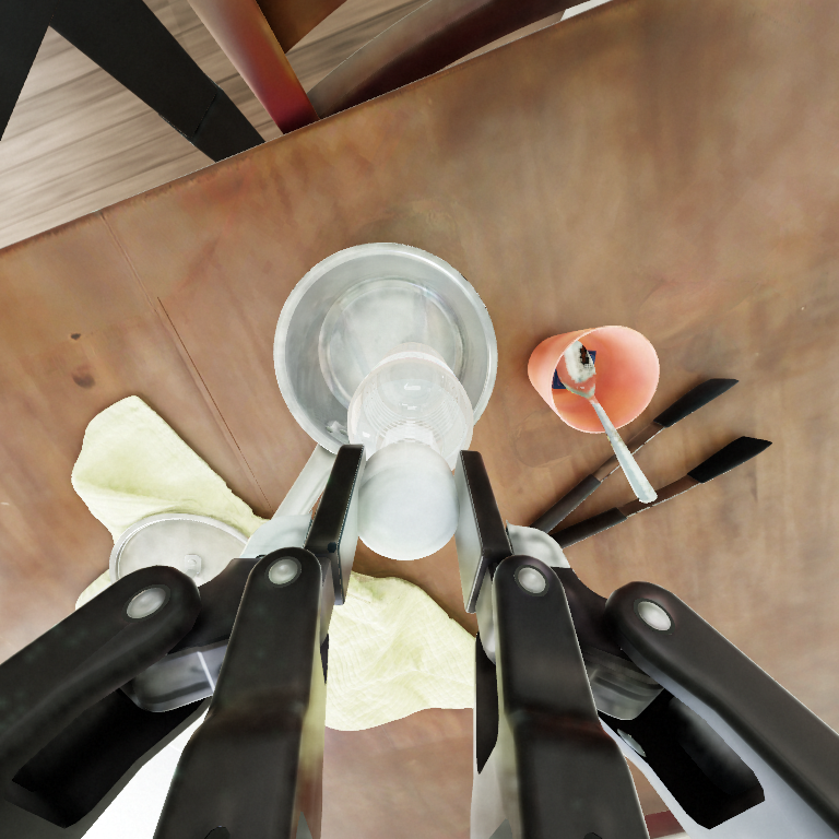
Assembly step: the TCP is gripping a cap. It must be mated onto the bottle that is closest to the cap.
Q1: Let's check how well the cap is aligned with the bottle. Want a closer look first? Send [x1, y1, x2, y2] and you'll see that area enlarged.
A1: [330, 370, 500, 540]
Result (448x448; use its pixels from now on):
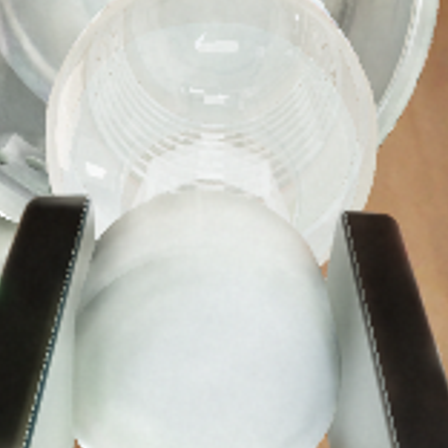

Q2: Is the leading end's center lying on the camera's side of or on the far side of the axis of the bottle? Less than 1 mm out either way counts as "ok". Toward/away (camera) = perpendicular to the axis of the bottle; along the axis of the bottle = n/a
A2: camera's side

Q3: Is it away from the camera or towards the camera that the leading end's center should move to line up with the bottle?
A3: away

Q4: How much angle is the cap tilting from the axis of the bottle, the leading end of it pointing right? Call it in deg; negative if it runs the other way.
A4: -1

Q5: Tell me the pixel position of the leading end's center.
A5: [201, 307]

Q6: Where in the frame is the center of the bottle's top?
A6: [207, 248]

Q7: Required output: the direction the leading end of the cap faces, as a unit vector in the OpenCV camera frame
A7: [-0.03, -0.27, 0.96]

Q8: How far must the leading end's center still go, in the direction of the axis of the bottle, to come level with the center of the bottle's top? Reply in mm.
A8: 19.9 mm

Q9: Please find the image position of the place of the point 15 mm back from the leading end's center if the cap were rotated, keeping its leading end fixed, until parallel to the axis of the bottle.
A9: [197, 378]

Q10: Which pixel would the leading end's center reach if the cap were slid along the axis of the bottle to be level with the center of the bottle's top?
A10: [204, 238]

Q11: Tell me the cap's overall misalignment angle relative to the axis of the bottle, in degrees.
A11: 2 degrees
